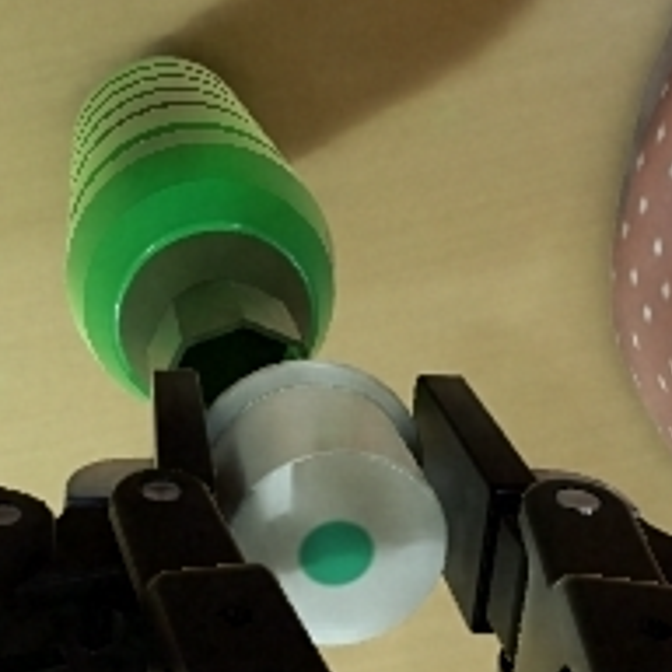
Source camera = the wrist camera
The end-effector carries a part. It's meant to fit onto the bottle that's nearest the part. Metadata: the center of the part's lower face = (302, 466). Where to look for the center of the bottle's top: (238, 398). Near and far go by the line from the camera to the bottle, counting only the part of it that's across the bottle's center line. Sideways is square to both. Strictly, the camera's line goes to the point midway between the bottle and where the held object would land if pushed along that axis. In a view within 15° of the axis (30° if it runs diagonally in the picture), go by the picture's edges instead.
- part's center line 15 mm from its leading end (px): (323, 519)
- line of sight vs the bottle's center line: 27°
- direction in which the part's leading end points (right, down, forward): [-0.01, -0.33, 0.94]
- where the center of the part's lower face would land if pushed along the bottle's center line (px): (276, 401)
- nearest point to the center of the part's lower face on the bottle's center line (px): (258, 462)
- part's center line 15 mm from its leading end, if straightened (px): (324, 520)

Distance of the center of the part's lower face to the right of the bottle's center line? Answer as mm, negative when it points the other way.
6

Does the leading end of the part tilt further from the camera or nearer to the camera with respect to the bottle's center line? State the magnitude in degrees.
1° further

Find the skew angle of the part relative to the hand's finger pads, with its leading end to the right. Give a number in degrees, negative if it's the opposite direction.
-2

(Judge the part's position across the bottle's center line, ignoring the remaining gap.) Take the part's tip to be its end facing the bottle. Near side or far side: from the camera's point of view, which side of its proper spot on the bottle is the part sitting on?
Far side

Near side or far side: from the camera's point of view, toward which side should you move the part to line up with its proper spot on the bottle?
Near side

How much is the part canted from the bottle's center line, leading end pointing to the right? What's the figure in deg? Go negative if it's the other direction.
0
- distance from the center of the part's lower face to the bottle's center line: 7 mm
